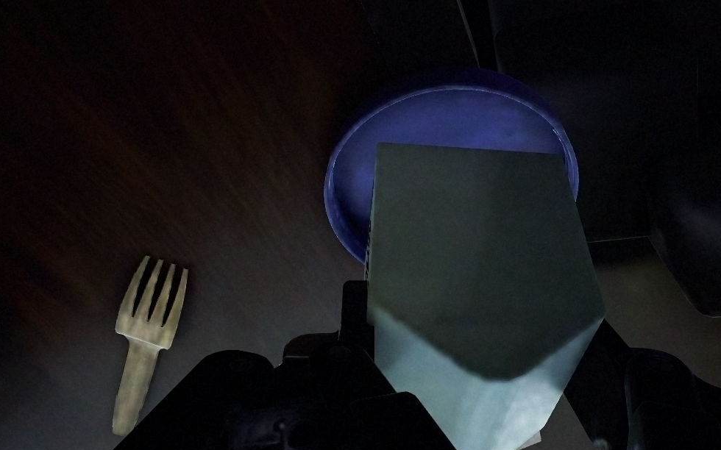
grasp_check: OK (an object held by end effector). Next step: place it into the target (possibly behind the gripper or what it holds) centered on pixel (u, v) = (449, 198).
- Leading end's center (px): [454, 213]
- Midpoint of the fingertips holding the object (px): [457, 312]
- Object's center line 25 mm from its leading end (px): [460, 276]
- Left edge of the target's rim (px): [329, 210]
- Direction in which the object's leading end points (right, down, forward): [0.03, -0.72, 0.70]
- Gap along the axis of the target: 39.0 mm
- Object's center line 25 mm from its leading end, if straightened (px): [459, 270]
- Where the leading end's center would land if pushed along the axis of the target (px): [447, 144]
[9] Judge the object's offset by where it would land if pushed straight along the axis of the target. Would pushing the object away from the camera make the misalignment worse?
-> No
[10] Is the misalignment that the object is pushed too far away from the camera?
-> No
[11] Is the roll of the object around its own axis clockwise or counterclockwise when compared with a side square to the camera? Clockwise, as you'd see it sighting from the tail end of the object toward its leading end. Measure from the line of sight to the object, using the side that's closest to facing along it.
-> Clockwise
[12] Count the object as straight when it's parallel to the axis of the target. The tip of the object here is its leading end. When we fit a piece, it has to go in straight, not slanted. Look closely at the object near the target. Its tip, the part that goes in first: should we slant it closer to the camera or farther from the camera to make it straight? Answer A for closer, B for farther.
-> B
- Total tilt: 5.7°
